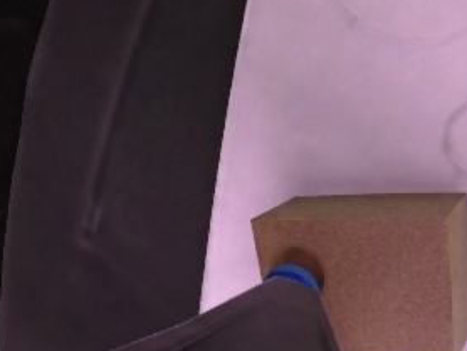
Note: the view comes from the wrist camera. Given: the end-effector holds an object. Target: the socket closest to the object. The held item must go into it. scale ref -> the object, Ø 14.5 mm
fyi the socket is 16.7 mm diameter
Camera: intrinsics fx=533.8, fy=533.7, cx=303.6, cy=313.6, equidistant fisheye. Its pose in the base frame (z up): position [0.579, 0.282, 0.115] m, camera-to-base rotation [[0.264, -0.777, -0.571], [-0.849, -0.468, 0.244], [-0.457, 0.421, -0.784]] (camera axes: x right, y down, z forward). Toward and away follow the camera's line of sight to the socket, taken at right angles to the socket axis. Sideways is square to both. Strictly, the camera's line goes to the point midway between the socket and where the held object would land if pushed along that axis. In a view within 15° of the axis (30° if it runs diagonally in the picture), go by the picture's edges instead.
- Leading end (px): (292, 288)
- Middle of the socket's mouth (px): (298, 274)
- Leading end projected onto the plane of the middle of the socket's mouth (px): (318, 267)
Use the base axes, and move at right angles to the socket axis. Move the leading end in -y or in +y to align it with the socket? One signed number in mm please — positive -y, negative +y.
-5
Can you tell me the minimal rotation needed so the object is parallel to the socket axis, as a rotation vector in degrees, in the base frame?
[-13, 3, 0]
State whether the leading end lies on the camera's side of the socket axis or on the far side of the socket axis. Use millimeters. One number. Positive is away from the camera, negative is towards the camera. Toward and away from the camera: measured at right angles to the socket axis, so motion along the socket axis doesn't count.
-7
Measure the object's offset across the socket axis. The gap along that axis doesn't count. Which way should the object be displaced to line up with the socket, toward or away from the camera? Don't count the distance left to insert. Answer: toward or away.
away
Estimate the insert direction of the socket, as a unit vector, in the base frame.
[0.00, 0.00, -1.00]
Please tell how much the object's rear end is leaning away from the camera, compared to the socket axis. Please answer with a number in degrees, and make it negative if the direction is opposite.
-4
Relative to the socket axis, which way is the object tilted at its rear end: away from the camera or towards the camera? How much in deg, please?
Towards, 4°
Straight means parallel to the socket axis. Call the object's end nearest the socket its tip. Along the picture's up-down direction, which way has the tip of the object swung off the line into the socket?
Upward
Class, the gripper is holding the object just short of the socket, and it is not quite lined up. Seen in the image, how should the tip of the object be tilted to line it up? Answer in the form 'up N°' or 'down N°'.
down 13°
